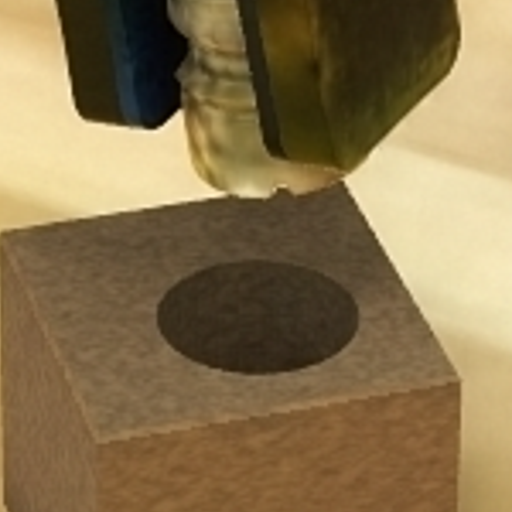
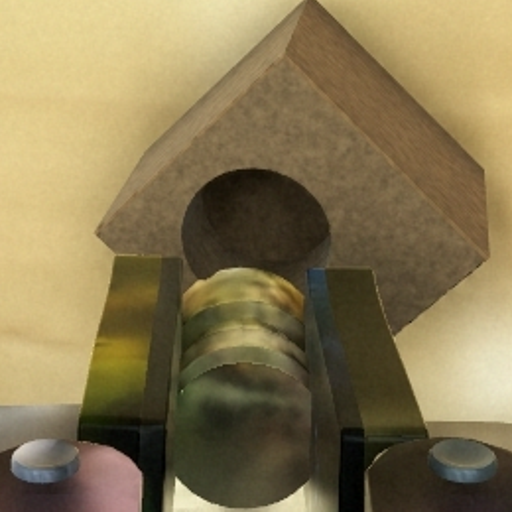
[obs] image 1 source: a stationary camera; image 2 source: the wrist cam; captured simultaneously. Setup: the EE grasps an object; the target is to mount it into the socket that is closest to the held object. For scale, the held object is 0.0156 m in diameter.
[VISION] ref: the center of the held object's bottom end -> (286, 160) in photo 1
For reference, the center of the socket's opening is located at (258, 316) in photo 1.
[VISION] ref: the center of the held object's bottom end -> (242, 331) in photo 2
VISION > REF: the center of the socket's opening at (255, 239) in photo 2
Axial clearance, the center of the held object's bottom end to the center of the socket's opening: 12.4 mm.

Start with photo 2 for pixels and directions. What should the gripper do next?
Tilt the object's back end 8° left and 4° to the far side, pivoting on its leading end. Shift the object 1.7 mm left and 4.8 mm to the near side. Then slide it straight in.
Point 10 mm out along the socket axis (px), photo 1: (259, 215)
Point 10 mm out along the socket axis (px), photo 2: (243, 277)
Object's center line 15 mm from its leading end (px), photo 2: (244, 400)
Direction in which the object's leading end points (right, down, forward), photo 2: [-0.01, -0.28, 0.96]
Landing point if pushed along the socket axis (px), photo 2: (257, 281)
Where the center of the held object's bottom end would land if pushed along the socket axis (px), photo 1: (284, 286)
